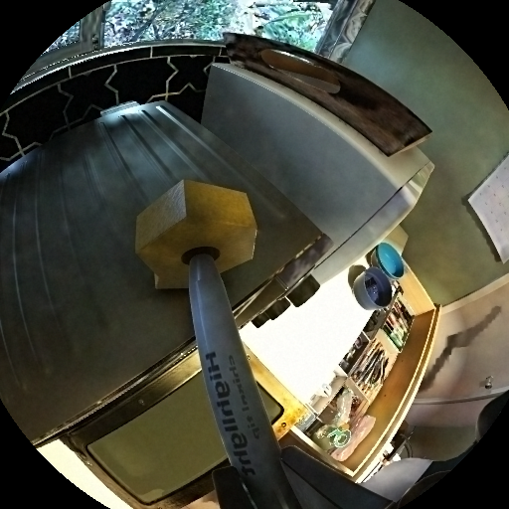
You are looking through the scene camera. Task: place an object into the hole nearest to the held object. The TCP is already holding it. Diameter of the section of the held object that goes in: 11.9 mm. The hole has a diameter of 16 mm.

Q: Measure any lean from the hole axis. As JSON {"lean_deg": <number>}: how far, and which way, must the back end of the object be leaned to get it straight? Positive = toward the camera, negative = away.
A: {"lean_deg": -12.4}
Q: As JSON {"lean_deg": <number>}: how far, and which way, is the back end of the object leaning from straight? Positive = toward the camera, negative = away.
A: {"lean_deg": 12.4}
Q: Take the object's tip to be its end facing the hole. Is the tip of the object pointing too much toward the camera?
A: No
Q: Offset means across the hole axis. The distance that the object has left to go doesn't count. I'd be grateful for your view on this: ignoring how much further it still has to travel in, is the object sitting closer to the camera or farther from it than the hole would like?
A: closer
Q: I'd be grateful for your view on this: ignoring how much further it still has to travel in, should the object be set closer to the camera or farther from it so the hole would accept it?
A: farther
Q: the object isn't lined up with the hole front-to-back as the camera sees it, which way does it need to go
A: back, away from the camera
